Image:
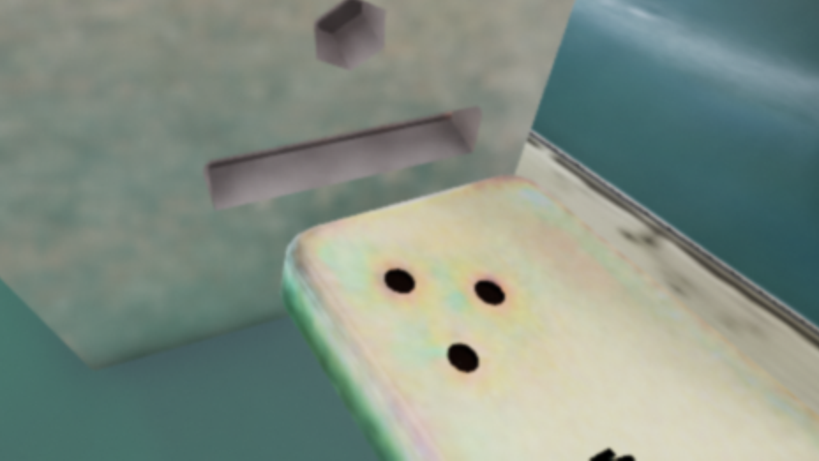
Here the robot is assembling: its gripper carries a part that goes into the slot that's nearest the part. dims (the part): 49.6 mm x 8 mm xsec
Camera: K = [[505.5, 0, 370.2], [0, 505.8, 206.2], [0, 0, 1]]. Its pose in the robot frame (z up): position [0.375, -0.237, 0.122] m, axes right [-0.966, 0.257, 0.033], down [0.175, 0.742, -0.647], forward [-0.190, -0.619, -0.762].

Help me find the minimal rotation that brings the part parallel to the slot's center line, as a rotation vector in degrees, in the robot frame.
[-2, 0, -15]

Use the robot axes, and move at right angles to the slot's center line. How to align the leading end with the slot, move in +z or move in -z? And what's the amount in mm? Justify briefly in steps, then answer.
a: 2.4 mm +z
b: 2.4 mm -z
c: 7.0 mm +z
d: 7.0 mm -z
Move right ≈ -5.3 mm, along [-0.94, -0.06, 0.33]
Move away from the camera ≈ 5.6 mm, along [-0.33, -0.02, -0.94]
z: -5.3 × 0.33 + 5.6 × -0.94 = -7.0 mm
=> d

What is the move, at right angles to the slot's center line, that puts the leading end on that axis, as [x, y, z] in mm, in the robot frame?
[3.2, 0.2, -7.0]

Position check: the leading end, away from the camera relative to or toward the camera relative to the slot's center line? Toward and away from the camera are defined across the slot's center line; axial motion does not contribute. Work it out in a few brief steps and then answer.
Leading end at (411, 211), slot at (351, 157)
Gap along the axis ≈ 21.5 mm
Pushed straight in, it lands at (368, 126)
Its miss has a component of 20.9 px toward the camera
Scale that way ≈ 3.75 px/mm
Offset = 20.9 / 3.75 = 5.6 mm
=> Toward

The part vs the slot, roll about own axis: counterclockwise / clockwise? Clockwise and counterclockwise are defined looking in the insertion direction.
Clockwise

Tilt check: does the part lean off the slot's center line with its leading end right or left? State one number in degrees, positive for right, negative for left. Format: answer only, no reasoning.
-15
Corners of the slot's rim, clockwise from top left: (199, 162), (484, 104), (473, 152), (215, 210)
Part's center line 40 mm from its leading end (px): (617, 433)
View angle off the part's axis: 60°
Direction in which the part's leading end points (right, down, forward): [-0.55, -0.63, 0.55]
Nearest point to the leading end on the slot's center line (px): (389, 243)
